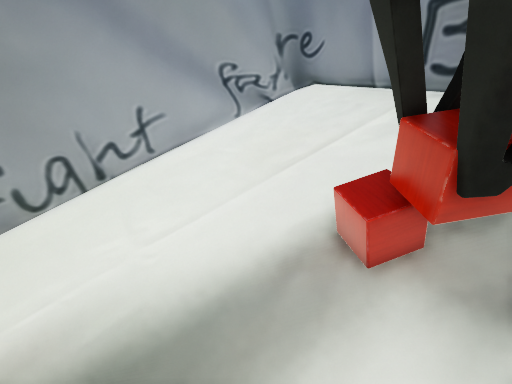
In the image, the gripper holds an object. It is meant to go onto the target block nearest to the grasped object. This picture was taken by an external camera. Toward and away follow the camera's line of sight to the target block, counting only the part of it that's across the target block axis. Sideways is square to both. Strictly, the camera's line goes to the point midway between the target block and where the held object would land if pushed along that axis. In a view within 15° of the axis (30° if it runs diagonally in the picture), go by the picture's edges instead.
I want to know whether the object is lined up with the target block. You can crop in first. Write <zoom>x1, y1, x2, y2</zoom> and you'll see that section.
<zoom>222, 60, 512, 350</zoom>
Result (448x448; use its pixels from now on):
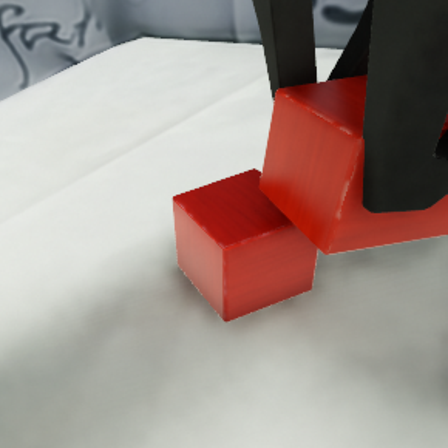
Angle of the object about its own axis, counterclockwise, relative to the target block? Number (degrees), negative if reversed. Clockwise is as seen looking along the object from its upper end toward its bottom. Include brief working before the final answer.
Across its bottom, its midline runs from [286, 219] to [401, 201]
Matched to the target block, that would run from [292, 224] to [393, 196]
So it's rolled about 9° clockwise
=> -9
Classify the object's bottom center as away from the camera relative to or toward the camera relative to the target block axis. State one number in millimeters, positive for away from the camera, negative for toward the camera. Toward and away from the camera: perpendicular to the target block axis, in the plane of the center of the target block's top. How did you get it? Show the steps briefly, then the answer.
Bottom at [344, 210], target block at [241, 202]
Gap along the axis ≈ 3.3 mm
Pushed straight on, it lands at [342, 220]
Its miss has a component of 9.0 px toward the camera
Scale that way ≈ 2.04 px/mm
Offset = 9.0 / 2.04 = 4.4 mm
=> -4.4
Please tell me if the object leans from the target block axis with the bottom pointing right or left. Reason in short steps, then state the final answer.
Bottom at [344, 210]
10 mm back along its center line: [354, 178]
If it were straight, that would be at [350, 178]
The difference has a component of 4.4 px right
At about 4.74 px/mm, that's 4.4 / 4.74 = 0.9 mm
Its upper end leans asin(0.9 / 10) = 5° that way, so its bottom points left
=> left
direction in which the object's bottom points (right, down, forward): [0.12, 0.83, 0.55]
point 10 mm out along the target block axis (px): [242, 175]
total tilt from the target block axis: 6°
